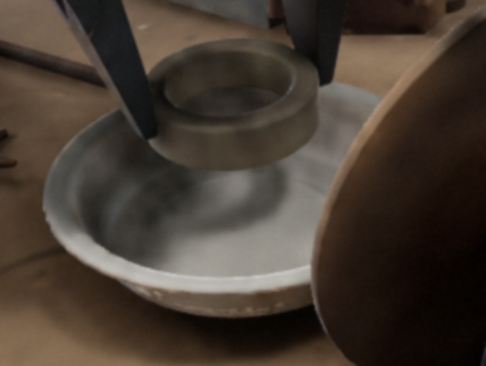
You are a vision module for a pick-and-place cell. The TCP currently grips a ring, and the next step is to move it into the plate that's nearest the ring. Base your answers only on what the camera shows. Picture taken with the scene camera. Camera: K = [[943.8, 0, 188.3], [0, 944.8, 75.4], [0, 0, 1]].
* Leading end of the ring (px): (232,121)
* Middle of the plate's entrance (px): (238,162)
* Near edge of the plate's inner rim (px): (251,278)
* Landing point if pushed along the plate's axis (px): (233,129)
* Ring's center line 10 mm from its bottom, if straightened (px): (229,89)

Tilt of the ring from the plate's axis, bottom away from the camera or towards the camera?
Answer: Away

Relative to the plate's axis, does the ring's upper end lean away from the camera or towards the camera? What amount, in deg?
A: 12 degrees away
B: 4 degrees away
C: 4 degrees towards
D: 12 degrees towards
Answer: C

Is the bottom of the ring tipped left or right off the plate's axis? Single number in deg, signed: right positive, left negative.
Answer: 0

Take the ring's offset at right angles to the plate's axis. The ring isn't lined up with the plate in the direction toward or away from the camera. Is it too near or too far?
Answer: Too far

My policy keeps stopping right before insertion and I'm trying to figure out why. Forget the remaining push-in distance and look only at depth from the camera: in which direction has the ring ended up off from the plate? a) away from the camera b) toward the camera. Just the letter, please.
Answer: a

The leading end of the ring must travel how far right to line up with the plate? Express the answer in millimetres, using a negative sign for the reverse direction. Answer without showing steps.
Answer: 0.6
